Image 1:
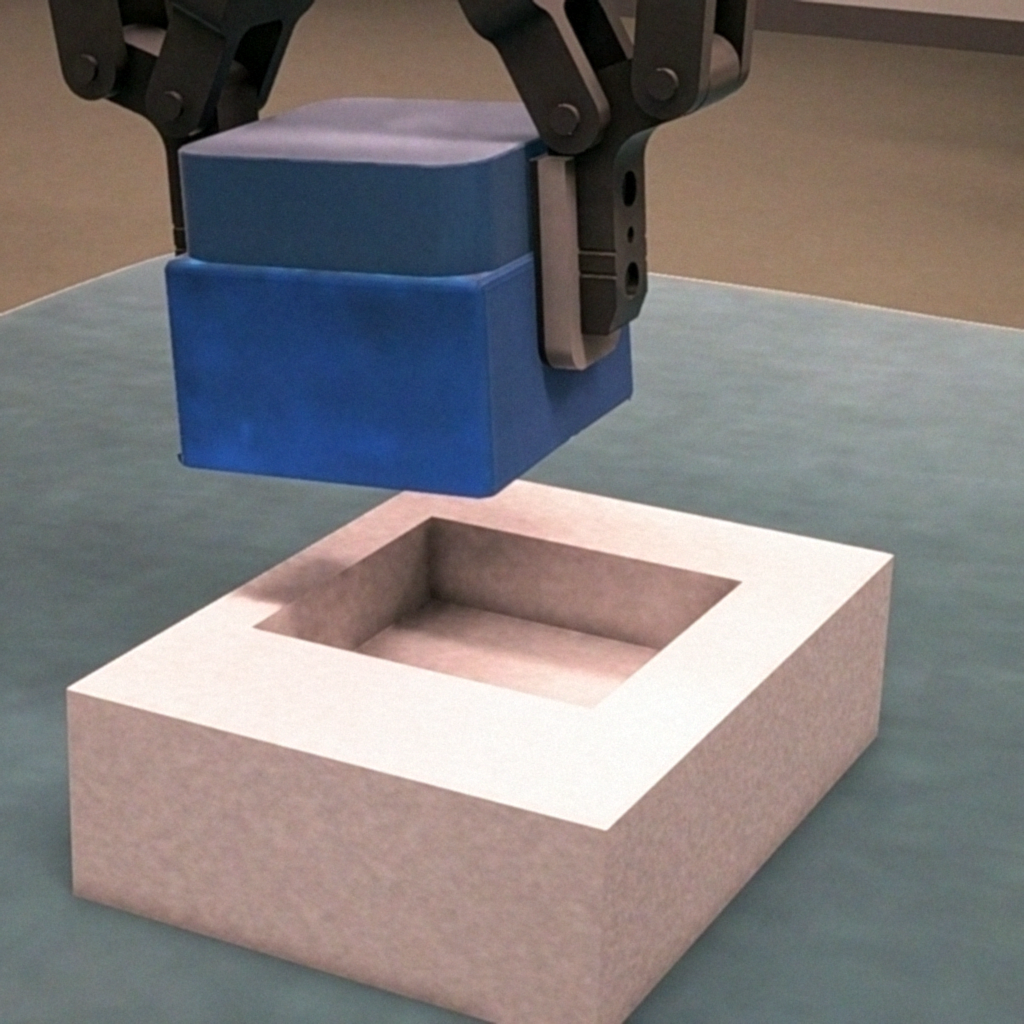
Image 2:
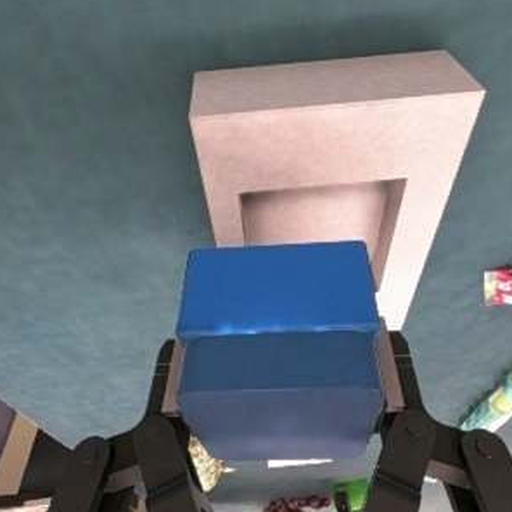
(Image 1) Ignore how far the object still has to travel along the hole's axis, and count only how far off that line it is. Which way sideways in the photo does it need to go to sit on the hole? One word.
right

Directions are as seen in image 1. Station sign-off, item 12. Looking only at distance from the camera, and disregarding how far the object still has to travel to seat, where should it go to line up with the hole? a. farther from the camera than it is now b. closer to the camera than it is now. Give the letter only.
b

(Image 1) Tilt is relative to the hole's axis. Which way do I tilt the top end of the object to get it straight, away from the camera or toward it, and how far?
Toward the camera, 1.5 degrees

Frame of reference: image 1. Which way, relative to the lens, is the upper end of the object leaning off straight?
Away from the lens

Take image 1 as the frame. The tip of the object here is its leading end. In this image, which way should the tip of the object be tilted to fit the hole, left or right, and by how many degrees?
Left, 4.4 degrees

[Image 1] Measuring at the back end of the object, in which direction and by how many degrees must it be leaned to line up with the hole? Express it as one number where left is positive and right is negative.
-4.4°
